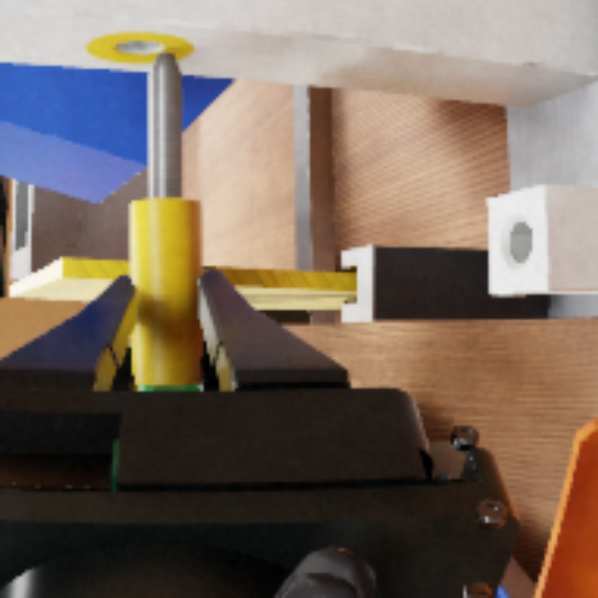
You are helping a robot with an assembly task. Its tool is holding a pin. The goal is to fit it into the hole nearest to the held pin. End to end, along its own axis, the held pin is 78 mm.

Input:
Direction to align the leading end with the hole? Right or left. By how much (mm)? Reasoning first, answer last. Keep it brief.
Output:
Leading end at [165, 54], hole at [139, 48]
Gap along the axis ≈ 0.8 mm
Pushed straight in, it lands at [165, 51]
Its miss has a component of 25.6 px right
Scale that way ≈ 4.17 px/mm
Offset = 25.6 / 4.17 = 6.1 mm
=> Left, 6.1 mm
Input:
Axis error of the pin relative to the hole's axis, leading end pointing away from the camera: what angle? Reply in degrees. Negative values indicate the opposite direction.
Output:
+1
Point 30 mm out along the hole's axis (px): [138, 172]
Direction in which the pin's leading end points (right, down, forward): [0.01, -0.99, 0.15]
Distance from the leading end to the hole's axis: 6.4 mm
